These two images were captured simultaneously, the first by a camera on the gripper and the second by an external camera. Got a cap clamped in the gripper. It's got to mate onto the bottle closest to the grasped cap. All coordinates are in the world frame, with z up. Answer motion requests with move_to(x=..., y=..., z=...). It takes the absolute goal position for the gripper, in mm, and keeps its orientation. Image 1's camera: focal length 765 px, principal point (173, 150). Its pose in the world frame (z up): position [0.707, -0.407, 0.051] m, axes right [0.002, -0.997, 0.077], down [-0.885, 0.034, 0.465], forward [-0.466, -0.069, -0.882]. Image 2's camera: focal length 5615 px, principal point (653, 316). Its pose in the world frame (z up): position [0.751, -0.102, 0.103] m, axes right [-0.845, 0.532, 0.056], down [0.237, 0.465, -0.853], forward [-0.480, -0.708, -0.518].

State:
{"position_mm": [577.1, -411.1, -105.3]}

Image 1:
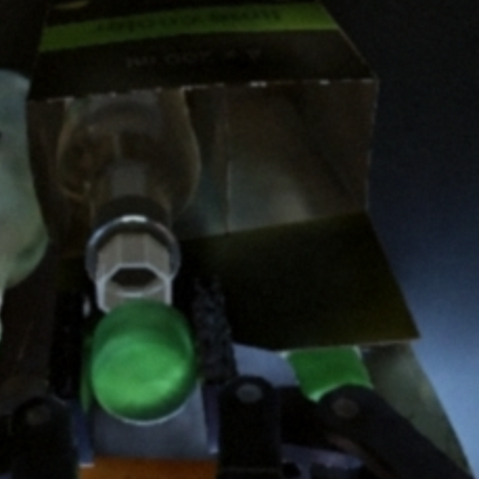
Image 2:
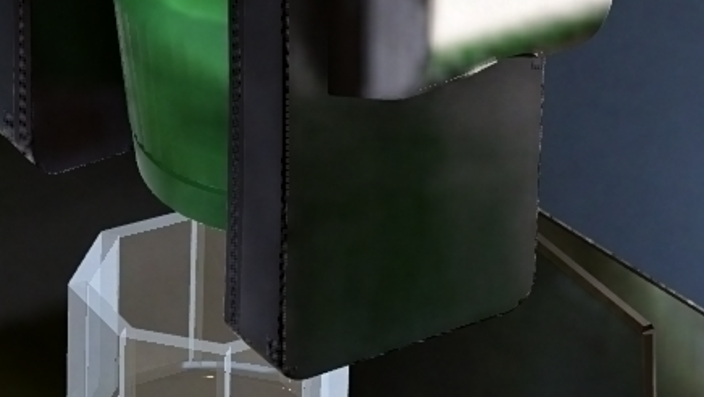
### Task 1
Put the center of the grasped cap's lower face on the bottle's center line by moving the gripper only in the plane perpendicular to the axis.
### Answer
move_to(x=586.2, y=-409.3, z=-105.3)
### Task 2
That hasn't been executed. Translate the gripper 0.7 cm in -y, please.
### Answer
move_to(x=577.1, y=-418.1, z=-105.3)
